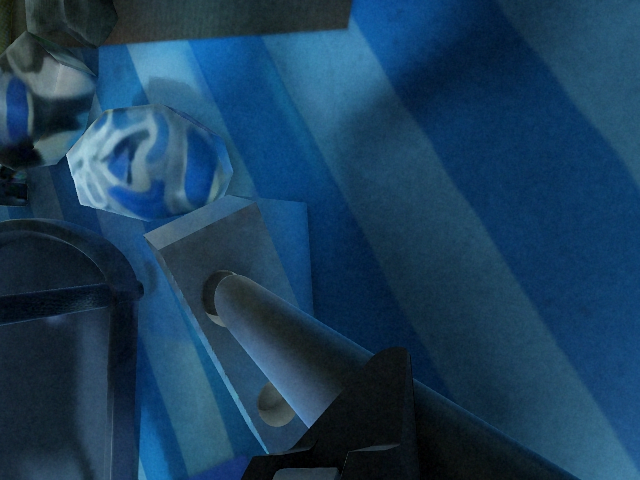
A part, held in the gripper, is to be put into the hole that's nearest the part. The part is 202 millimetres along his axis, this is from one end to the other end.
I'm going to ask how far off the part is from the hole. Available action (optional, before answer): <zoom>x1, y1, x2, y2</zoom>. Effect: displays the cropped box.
<zoom>200, 180, 500, 480</zoom>
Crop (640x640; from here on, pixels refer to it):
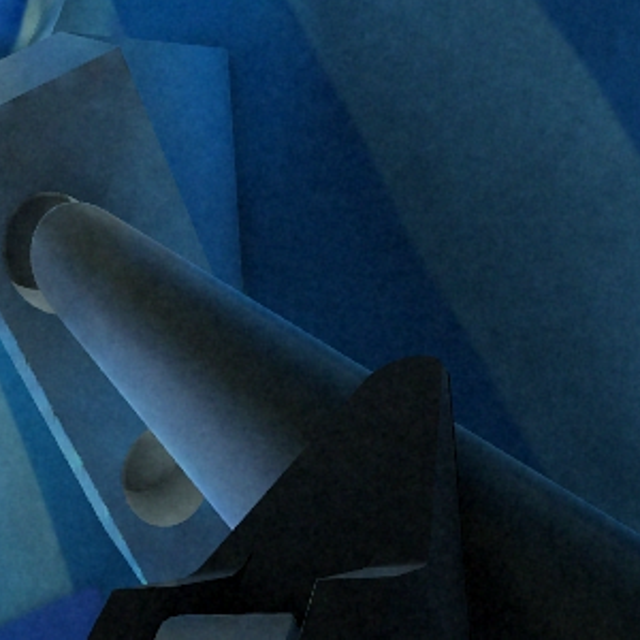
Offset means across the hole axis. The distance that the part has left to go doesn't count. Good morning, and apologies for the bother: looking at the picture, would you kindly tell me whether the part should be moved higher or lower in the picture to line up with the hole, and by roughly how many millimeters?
Lower, by 2 mm
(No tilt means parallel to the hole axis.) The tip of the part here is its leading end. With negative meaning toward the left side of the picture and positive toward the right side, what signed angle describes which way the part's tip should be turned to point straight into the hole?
-7°
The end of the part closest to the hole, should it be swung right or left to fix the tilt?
It should be swung left.
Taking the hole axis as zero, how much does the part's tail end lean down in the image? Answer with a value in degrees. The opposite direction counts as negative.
-7
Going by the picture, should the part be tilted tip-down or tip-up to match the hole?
tip-up
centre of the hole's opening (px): (57, 254)
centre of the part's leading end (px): (88, 267)
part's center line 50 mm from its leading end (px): (156, 326)
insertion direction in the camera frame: [-0.53, -0.18, 0.83]
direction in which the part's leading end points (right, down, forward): [-0.42, -0.07, 0.90]
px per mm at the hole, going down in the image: 3.8
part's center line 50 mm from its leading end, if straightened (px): (187, 351)
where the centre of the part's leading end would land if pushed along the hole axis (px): (64, 246)
